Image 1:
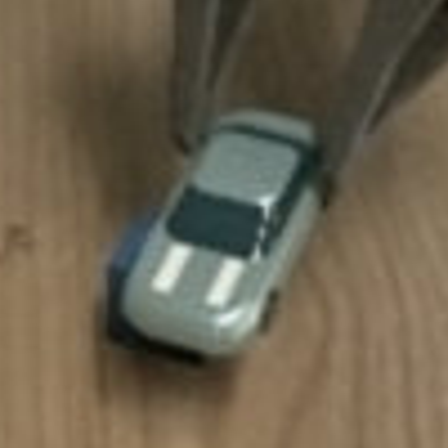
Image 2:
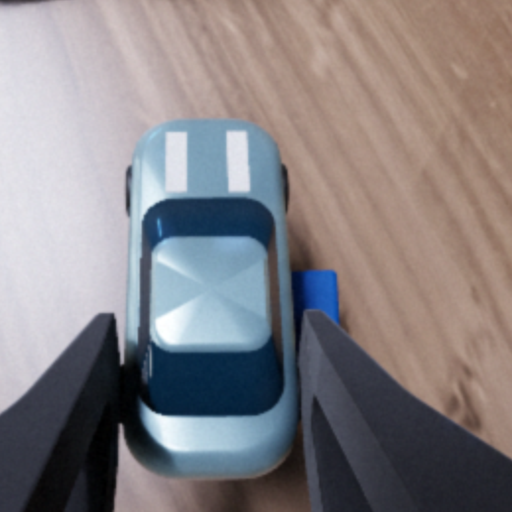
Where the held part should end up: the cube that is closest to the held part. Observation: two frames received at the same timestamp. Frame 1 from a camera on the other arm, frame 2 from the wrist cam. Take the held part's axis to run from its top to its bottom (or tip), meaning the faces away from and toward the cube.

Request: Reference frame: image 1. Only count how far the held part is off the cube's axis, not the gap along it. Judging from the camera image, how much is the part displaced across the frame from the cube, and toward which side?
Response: 13.2 mm toward the right
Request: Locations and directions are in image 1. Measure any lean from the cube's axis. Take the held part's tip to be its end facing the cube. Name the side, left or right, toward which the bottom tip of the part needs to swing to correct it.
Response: left
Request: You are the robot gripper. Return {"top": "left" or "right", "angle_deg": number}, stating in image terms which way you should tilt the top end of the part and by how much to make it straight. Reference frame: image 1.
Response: {"top": "right", "angle_deg": 4}
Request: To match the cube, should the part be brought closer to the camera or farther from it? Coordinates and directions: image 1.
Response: Farther
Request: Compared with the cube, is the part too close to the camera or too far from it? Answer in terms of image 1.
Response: Too close
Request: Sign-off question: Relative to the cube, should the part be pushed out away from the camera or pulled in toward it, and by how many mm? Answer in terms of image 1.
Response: Out away from the camera, 9.8 mm
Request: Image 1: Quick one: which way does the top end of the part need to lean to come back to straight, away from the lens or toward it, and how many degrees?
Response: Away from the lens, 12°
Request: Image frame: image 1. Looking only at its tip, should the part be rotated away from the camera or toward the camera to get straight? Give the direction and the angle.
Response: Toward the camera, 12°
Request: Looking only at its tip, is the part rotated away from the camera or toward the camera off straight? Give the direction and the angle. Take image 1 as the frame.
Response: Away from the camera, 12°
